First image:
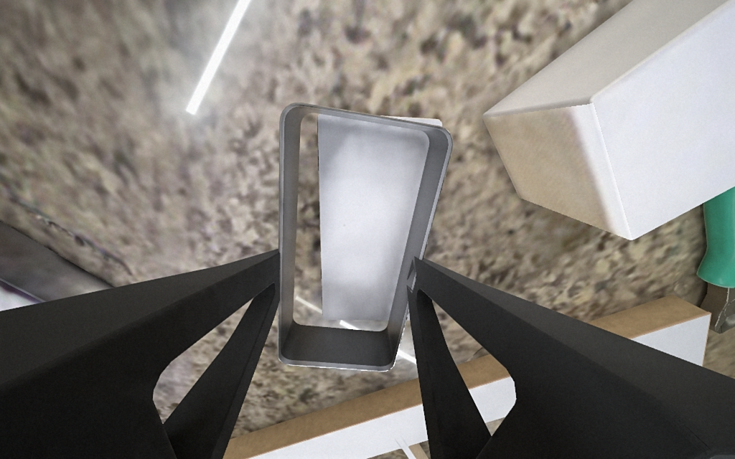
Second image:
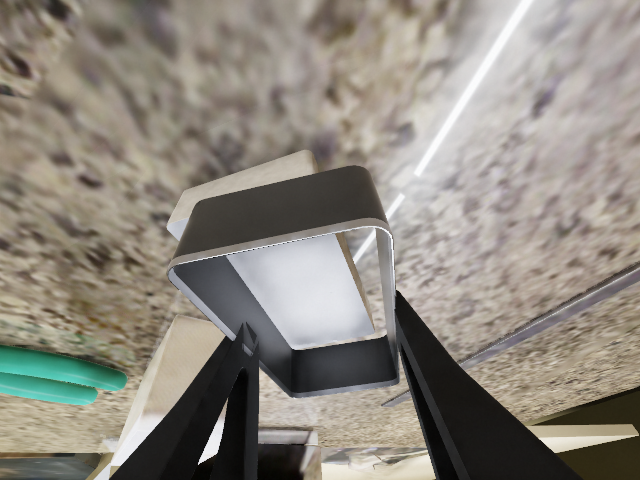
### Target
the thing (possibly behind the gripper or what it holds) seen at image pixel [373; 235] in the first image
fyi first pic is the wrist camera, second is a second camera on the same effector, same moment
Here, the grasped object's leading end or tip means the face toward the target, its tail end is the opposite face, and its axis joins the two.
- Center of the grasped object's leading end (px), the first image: (351, 242)
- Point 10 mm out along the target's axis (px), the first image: (374, 244)
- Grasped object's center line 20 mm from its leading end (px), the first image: (350, 264)
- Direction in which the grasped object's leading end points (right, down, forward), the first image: [-0.04, -0.37, 0.93]
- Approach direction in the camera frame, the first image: [-0.04, -0.37, 0.93]
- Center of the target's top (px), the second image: (297, 293)
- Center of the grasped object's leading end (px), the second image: (317, 290)
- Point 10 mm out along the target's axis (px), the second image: (297, 315)
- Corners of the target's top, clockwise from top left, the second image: (160, 224), (314, 176), (376, 334), (288, 351)
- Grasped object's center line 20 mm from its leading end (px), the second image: (320, 337)
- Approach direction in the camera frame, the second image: [-0.06, -0.71, 0.71]
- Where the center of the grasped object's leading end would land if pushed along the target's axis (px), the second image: (317, 284)
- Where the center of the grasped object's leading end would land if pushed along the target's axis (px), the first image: (351, 240)

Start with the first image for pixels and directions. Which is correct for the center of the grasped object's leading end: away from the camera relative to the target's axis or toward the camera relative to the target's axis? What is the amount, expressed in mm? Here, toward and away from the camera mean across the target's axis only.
Away, 1.8 mm

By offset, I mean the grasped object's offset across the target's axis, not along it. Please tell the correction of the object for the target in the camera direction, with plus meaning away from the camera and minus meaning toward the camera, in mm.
-1.8 mm

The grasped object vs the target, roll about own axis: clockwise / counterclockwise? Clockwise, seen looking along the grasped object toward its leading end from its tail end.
Clockwise

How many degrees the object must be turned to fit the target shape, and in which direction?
5° counterclockwise

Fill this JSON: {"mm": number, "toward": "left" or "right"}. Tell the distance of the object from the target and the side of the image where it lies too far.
{"mm": 10.1, "toward": "left"}

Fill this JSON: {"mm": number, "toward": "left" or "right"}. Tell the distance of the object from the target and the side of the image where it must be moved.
{"mm": 10.1, "toward": "right"}

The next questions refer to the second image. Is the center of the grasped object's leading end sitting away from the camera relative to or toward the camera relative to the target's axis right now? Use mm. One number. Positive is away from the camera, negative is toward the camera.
-5.8

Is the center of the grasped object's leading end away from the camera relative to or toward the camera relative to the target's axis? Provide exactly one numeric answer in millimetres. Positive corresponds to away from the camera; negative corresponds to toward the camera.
-5.8

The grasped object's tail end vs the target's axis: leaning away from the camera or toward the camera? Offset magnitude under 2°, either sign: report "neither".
neither
